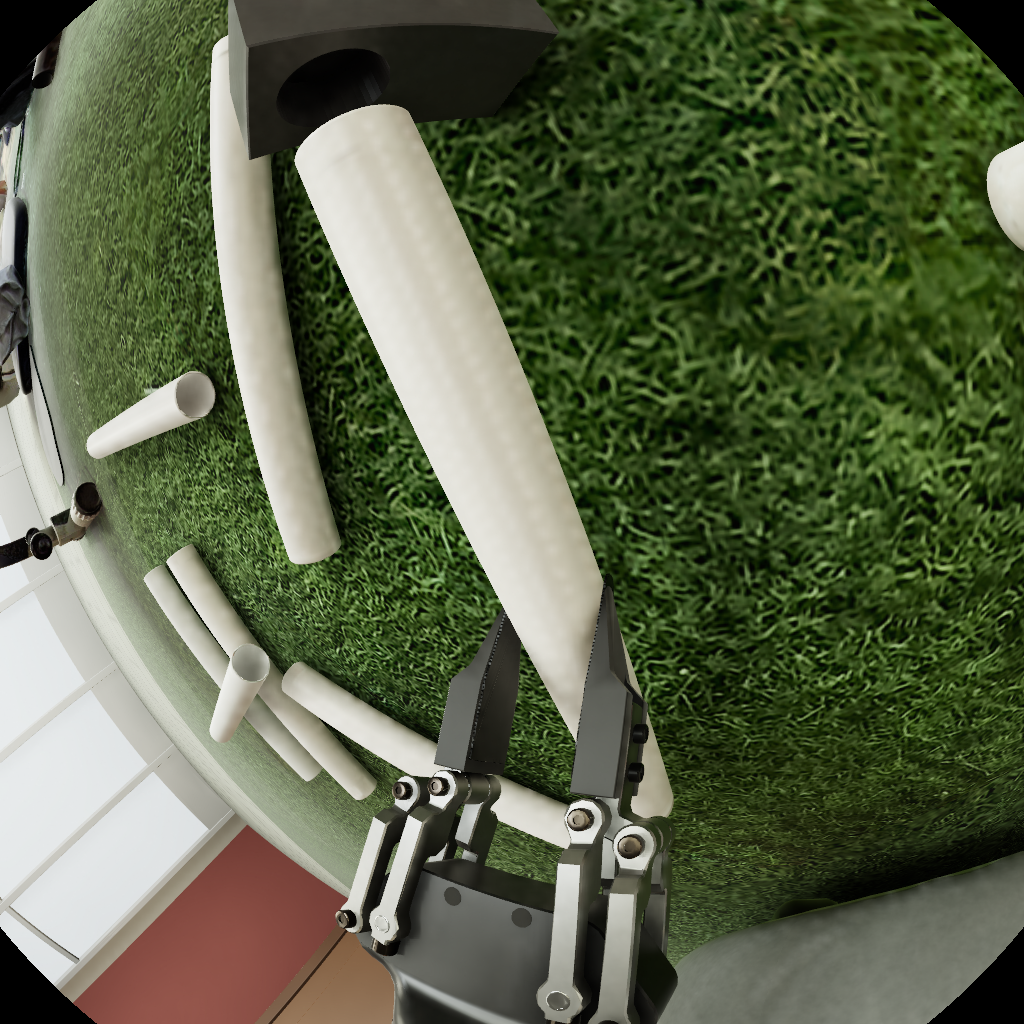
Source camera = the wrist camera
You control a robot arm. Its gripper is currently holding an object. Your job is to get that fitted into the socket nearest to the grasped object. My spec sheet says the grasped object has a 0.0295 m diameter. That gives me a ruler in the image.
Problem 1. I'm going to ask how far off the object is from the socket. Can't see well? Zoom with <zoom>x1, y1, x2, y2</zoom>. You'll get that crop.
<zoom>60, 0, 620, 560</zoom>
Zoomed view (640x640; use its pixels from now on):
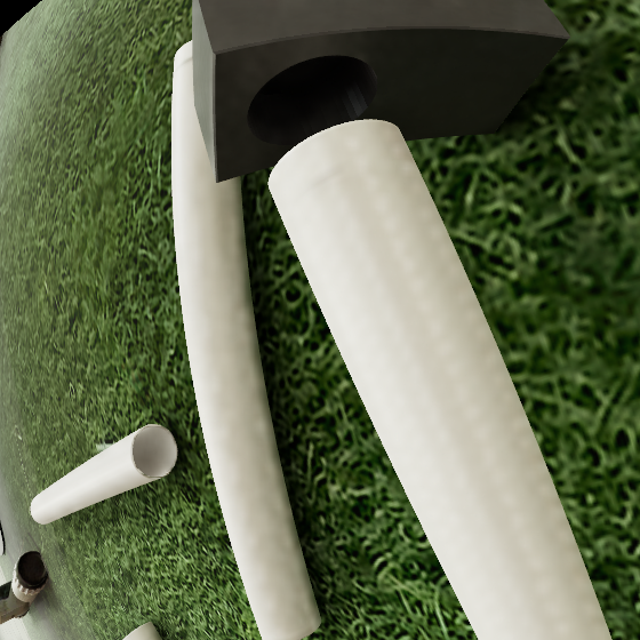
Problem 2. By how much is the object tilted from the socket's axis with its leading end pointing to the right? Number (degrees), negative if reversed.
-1
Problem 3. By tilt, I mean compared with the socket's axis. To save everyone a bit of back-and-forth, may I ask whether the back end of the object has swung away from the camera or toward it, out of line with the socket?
Away
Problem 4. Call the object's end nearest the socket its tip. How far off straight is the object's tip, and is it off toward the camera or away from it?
8°, toward the camera
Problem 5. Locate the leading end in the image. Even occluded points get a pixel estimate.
(334, 159)
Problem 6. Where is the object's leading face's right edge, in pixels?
(400, 133)
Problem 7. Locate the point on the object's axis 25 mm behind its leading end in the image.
(376, 252)
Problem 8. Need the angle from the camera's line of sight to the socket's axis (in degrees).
48
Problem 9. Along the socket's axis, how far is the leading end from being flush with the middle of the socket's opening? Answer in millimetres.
20 mm
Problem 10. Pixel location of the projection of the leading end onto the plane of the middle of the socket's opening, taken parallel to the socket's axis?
(310, 102)
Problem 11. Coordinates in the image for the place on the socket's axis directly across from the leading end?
(337, 159)
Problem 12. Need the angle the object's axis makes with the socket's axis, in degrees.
8
